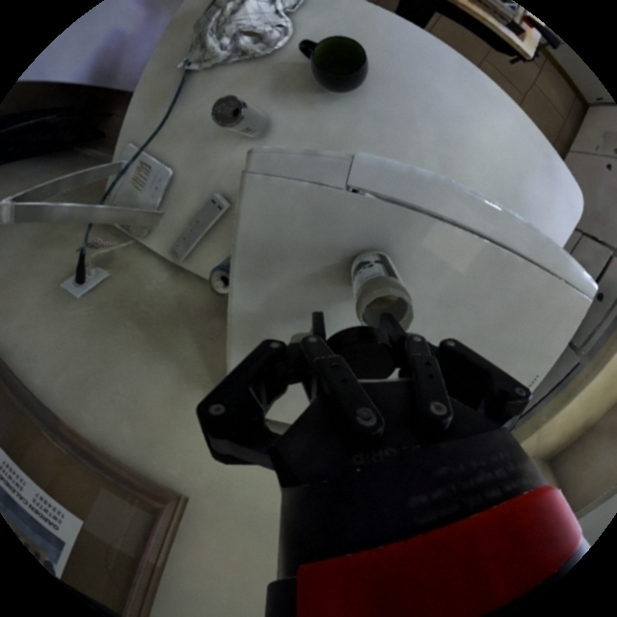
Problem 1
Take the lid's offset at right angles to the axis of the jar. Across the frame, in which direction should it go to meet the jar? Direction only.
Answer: right
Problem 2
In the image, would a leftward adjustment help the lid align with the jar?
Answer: No
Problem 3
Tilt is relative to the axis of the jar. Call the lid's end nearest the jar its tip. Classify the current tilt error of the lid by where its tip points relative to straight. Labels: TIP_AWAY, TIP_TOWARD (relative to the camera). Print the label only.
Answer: TIP_TOWARD
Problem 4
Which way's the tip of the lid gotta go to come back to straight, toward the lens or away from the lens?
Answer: Away
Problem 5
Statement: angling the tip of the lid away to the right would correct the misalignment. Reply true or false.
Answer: true
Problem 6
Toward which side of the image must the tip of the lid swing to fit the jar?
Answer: Right
